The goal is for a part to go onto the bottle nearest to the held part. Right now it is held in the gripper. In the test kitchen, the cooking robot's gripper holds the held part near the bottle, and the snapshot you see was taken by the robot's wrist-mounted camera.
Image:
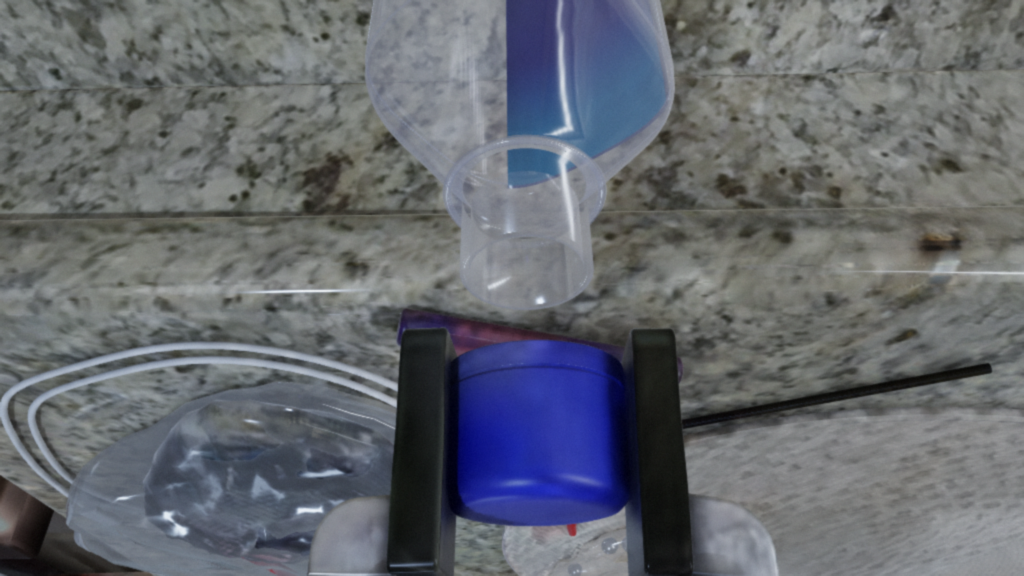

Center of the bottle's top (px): (526, 273)
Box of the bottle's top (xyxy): [459, 230, 594, 310]
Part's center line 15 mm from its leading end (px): (535, 460)
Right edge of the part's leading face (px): (622, 371)
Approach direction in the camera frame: [-0.01, -0.81, 0.58]
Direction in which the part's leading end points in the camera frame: [-0.01, -0.89, 0.45]
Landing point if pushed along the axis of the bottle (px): (531, 275)
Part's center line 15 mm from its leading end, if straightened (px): (535, 455)
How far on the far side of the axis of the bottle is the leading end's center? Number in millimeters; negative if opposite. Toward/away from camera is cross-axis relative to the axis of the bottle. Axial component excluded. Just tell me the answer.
+0.5
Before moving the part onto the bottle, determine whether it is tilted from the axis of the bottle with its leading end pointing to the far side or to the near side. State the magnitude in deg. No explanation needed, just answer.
Near side, 8°
